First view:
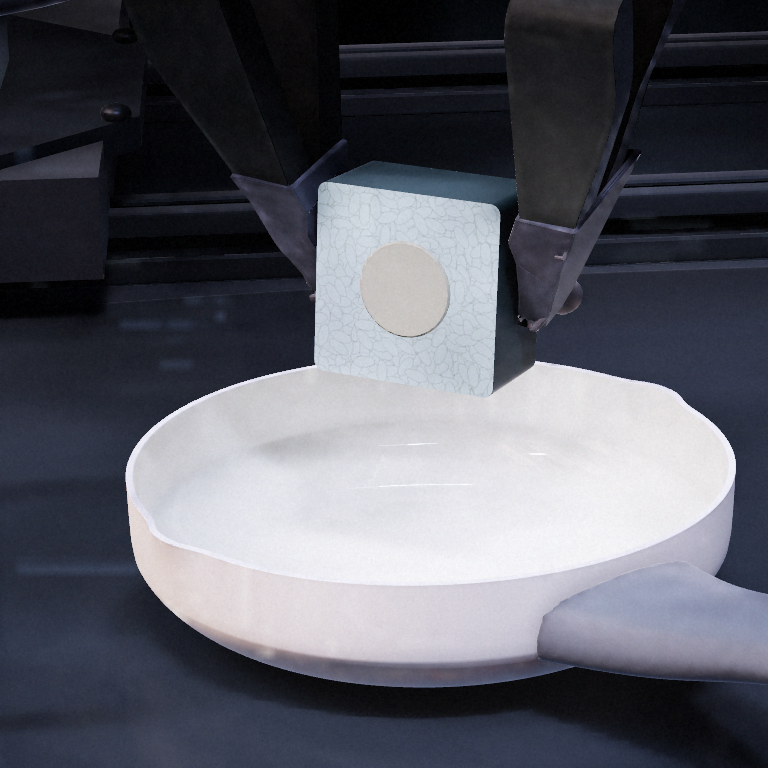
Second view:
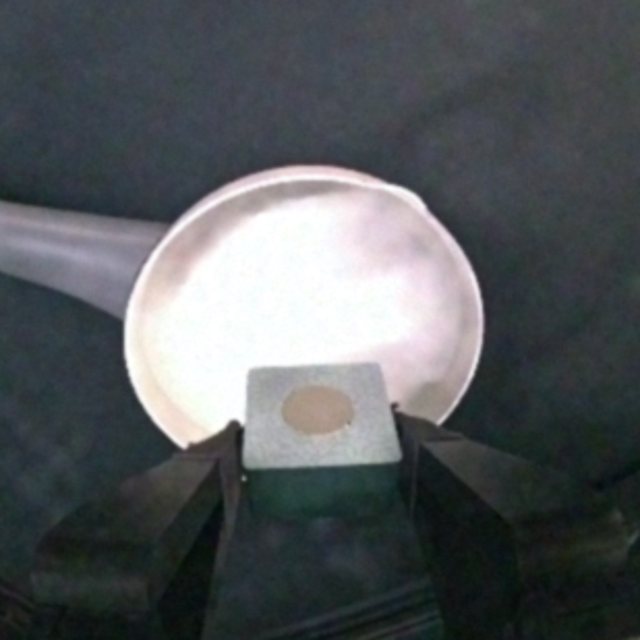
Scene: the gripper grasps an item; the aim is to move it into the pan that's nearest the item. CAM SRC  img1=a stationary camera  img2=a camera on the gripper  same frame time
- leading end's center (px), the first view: [425, 369]
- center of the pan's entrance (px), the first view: [425, 458]
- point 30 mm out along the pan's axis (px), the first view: [424, 311]
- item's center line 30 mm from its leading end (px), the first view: [430, 216]
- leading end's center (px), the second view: [314, 392]
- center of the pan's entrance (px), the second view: [310, 357]
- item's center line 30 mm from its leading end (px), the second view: [321, 472]
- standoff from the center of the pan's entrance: 18.4 mm
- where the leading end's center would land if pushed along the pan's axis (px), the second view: [309, 357]
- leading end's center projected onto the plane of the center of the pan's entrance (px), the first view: [426, 459]
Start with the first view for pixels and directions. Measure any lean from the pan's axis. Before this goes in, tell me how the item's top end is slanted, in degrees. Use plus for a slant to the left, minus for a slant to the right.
-3°
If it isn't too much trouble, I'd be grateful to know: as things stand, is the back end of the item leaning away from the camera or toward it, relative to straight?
Away
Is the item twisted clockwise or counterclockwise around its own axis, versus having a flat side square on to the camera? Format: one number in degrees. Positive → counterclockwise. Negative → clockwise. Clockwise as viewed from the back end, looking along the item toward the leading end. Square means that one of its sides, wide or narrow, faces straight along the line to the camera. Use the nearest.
-24
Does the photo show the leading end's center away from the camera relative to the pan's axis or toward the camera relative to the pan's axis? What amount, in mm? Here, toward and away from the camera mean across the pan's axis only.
toward, 0.2 mm
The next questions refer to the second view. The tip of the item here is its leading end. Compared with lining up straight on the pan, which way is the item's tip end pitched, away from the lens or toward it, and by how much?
Toward the lens, 4°
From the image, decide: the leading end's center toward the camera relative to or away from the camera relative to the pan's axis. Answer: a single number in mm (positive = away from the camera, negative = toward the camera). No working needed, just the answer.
-0.2
